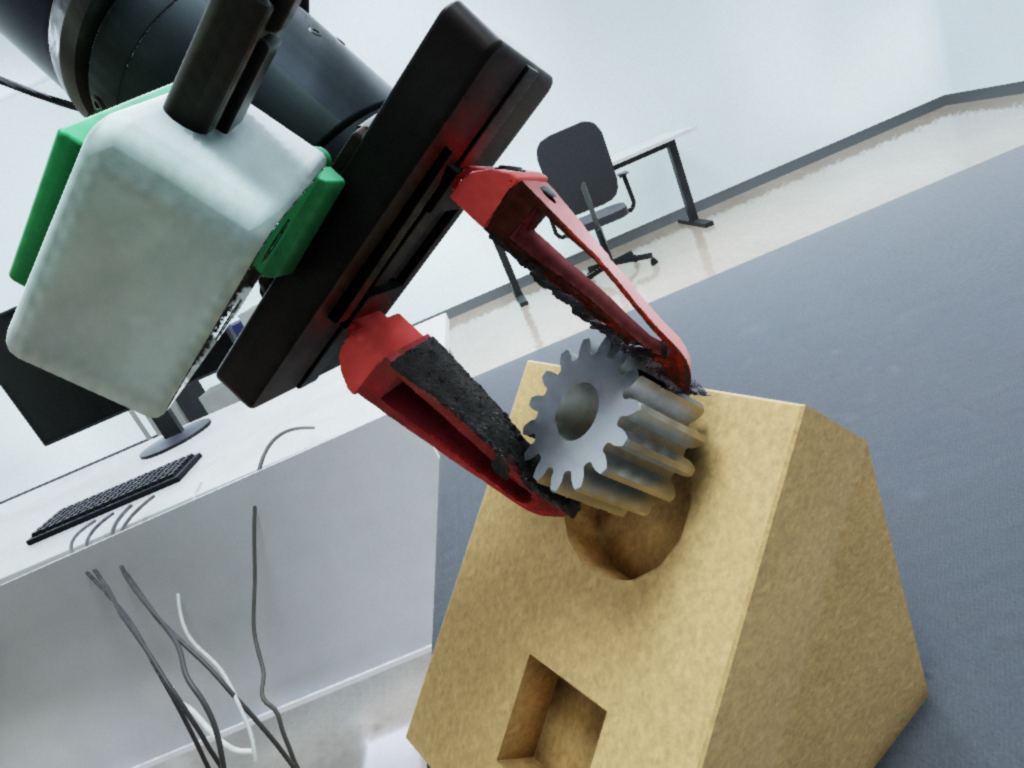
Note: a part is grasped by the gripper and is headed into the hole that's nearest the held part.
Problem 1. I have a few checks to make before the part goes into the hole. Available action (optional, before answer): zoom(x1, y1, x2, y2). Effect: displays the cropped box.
zoom(400, 270, 810, 680)
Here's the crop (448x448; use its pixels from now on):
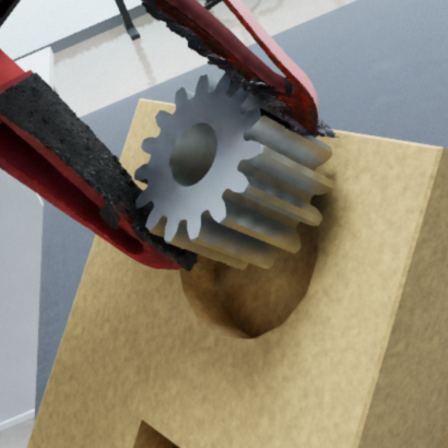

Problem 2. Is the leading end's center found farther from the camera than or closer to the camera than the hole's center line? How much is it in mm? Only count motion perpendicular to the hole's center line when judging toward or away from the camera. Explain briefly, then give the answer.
Leading end at (263, 187), hole at (242, 248)
Gap along the axis ≈ 3.7 mm
Pushed straight in, it lands at (272, 190)
Its miss has a component of 11.1 px closer to the camera
Scale that way ≈ 3.07 px/mm
Offset = 11.1 / 3.07 = 3.6 mm
Answer: 3.6 mm closer

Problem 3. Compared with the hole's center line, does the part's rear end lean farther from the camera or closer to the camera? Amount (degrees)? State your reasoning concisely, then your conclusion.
Leading end at (263, 187)
20 mm back along its center line: (208, 161)
If it were straight, that would be at (211, 167)
The difference has a component of 5.0 px farther from the camera
At about 3.05 px/mm, that's 5.0 / 3.05 = 1.6 mm
Its rear end leans asin(1.6 / 20) = 5° that way, so its leading end points closer to the camera
Answer: 5° farther

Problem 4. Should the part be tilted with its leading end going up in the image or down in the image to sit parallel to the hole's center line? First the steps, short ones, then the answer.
Leading end at (263, 187)
20 mm back along its center line: (208, 161)
If it were straight, that would be at (211, 167)
The difference has a component of 4.7 px up in the image
At about 4.22 px/mm, that's 4.7 / 4.22 = 1.1 mm
Its rear end leans asin(1.1 / 20) = 3° that way, so its leading end points down in the image
Answer: up

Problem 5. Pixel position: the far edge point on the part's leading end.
(209, 173)

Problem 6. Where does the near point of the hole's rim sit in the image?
(313, 276)

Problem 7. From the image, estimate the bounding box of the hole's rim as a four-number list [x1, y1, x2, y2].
[178, 165, 317, 338]

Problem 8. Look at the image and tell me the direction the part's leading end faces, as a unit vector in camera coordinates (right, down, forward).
[0.77, 0.35, 0.54]

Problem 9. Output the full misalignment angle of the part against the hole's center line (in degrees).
6
